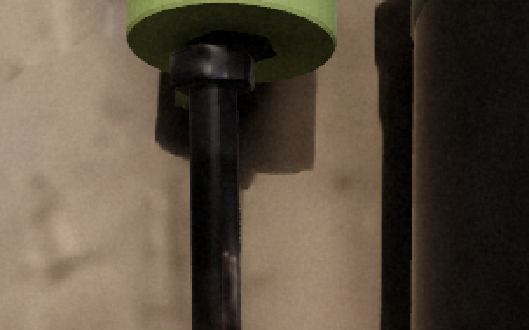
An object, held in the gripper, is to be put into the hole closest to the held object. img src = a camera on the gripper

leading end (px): (212, 54)
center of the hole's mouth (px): (230, 49)
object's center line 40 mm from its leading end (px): (216, 317)
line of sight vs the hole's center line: 68 degrees
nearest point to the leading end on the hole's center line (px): (230, 55)
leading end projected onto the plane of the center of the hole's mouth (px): (212, 48)
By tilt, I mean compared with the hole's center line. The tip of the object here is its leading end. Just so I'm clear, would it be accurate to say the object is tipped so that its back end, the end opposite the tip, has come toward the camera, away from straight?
No
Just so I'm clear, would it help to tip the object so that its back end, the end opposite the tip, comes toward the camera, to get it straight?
Yes
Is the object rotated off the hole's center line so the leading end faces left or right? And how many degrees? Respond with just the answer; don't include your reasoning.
left, 3 degrees
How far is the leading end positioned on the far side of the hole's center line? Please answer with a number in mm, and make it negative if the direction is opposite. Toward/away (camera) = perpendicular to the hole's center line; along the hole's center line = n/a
0
